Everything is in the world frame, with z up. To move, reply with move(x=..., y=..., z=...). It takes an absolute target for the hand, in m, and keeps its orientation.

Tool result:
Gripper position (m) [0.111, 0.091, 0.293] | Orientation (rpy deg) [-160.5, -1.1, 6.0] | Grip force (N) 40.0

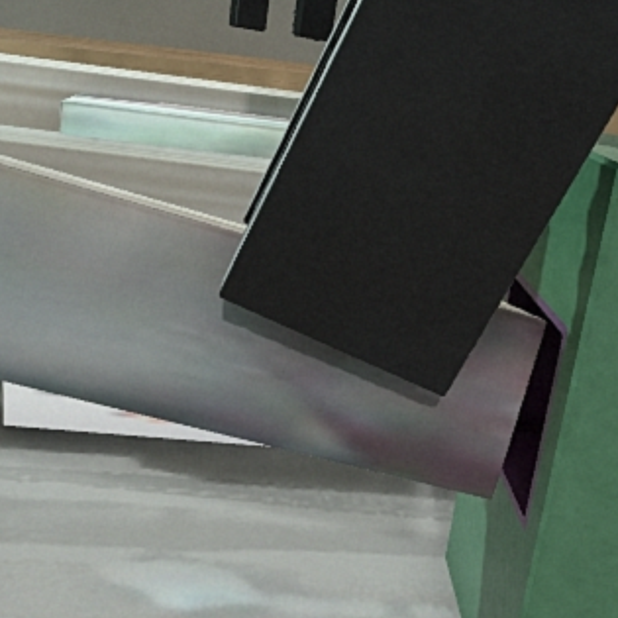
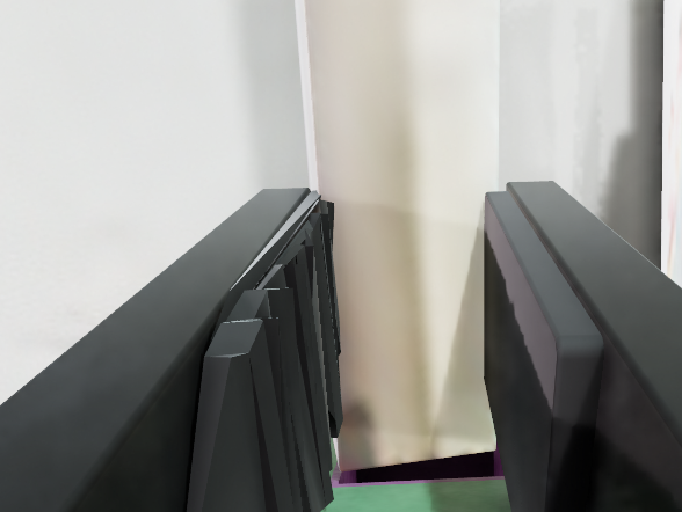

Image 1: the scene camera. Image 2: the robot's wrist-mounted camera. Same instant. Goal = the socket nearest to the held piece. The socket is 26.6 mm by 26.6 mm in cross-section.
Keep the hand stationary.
move(x=0.111, y=0.091, z=0.293)
